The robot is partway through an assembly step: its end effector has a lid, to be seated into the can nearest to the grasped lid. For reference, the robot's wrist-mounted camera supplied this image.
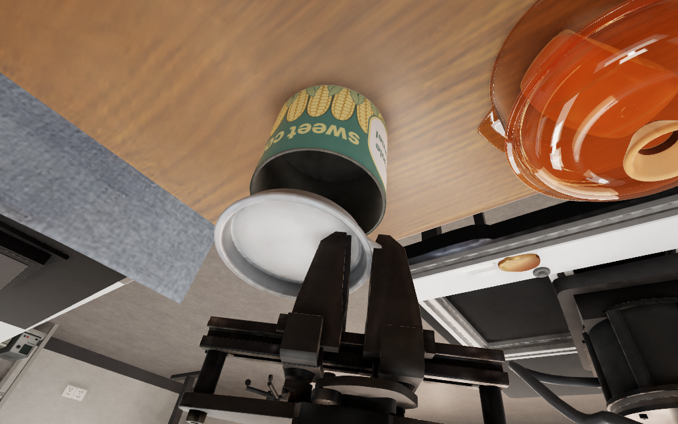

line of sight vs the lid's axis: 50°
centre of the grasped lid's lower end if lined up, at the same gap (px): [309, 240]
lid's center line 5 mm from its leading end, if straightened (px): [295, 250]
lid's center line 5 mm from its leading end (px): [294, 250]
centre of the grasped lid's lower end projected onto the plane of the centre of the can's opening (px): [306, 204]
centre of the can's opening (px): [317, 203]
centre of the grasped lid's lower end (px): [297, 241]
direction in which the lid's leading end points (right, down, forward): [0.12, -0.67, 0.73]
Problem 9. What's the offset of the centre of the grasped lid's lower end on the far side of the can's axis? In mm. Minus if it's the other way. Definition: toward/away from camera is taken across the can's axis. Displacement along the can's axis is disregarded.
2.3
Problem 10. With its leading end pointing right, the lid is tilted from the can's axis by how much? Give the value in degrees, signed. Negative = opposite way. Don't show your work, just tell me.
2
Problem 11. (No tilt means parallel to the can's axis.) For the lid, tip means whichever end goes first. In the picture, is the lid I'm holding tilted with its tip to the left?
No
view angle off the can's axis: 47°
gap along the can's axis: 22.6 mm
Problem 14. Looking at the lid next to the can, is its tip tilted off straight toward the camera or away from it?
Its tip is tilted off away from the camera.
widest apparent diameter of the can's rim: 131 px
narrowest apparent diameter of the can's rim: 89 px
